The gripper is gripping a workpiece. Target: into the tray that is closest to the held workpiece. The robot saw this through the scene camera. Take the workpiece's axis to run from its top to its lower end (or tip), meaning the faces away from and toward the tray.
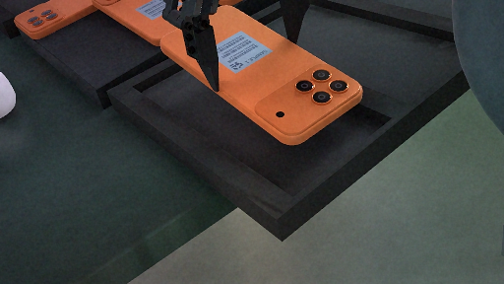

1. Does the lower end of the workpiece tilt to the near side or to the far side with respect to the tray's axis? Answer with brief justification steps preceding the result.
If it were straight, the workpiece would be seen about 60° from end-on
It's seen about 51° from end-on
Its top leans 60 - 51 = 9° to the near side, so its lower end points to the far side
=> far side
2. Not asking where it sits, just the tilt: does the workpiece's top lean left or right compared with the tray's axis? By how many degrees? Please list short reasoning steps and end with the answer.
Lower end at [255, 71]
10 mm back along its center line: [254, 61]
If it were straight, that would be at [253, 60]
The difference has a component of 1.4 px right
At about 1.31 px/mm, that's 1.4 / 1.31 = 1.1 mm
Its top leans asin(1.1 / 10) = 6° that way, so its lower end points left
=> right, 6°
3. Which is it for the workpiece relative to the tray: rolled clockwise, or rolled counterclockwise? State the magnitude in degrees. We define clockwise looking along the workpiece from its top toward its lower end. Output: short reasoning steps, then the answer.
Across its lower end, its midline runs from [217, 95] to [291, 50]
Matched to the tray, that would run from [216, 94] to [291, 50]
So it's rolled about 1° counterclockwise
=> counterclockwise, 1°
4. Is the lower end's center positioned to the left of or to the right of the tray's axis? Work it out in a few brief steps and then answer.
Lower end at [255, 71], tray at [247, 103]
Gap along the axis ≈ 25.1 mm
Pushed straight in, it lands at [261, 98]
Its miss has a component of 14.9 px right
Scale that way ≈ 1.25 px/mm
Offset = 14.9 / 1.25 = 11.9 mm
=> right
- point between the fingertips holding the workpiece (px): [254, 71]
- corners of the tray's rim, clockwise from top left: [130, 88], [217, 40], [396, 121], [292, 197]
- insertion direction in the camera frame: [0.20, 0.78, 0.59]
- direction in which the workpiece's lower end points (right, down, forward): [0.07, 0.69, 0.72]
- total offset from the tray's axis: 12.1 mm
